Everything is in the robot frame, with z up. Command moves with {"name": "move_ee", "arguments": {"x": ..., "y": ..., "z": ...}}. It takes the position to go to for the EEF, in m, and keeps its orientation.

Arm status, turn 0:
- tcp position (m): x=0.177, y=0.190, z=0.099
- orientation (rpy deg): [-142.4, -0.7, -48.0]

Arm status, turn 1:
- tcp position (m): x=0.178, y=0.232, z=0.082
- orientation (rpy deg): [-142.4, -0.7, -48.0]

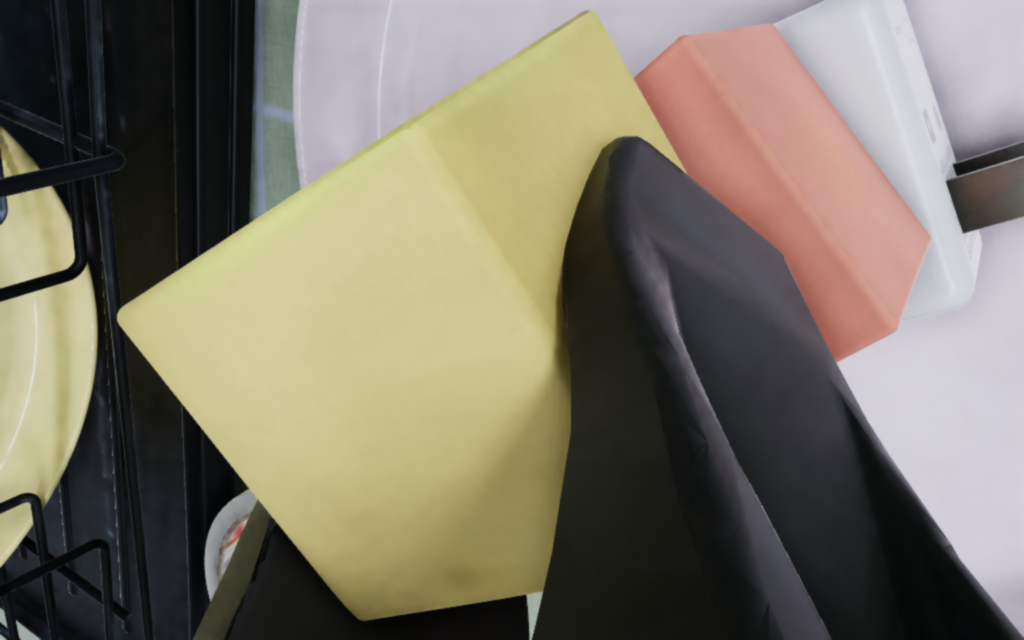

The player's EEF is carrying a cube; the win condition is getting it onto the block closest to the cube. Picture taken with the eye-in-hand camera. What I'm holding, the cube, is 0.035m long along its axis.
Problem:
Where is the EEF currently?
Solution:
x=0.178, y=0.232, z=0.082
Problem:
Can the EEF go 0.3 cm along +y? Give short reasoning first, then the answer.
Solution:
Now at x=0.178, y=0.232, z=0.082
Move by x=0.000, y=0.003, z=0.000
x: 0.178 + 0.000 = 0.178
y: 0.232 + 0.003 = 0.235
z: 0.082 + 0.000 = 0.082
Final answer: {"name": "move_ee", "arguments": {"x": 0.178, "y": 0.235, "z": 0.082}}
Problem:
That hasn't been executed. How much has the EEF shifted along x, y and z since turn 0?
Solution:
x=0.001, y=0.042, z=-0.017
